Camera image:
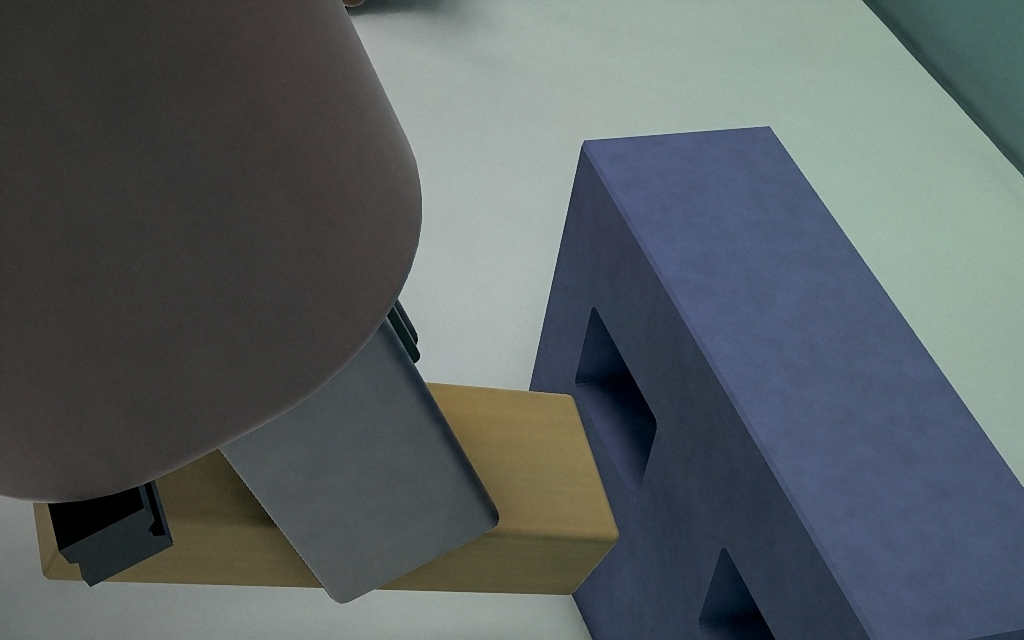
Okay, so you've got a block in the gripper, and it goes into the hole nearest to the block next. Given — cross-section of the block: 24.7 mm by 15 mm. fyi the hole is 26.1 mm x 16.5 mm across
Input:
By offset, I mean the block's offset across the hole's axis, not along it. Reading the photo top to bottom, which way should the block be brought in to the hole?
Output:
Toward the top
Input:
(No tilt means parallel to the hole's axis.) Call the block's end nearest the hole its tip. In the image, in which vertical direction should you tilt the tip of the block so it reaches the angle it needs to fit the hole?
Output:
Up
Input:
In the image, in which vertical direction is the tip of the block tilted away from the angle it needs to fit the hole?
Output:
Down
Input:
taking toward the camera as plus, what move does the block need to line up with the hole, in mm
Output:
-11.2 mm
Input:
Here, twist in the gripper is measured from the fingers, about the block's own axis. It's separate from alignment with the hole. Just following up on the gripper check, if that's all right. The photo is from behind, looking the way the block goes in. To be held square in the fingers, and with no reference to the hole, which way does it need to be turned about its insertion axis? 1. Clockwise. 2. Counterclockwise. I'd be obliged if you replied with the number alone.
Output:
2
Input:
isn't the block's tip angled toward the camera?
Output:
no
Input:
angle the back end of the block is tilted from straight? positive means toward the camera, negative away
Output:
+11°
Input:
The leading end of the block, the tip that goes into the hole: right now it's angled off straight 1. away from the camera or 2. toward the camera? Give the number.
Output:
1
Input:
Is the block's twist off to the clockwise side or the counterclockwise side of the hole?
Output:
clockwise
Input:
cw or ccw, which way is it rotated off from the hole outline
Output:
cw
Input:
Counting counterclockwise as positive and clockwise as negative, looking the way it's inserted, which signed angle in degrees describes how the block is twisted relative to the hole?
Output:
-10°
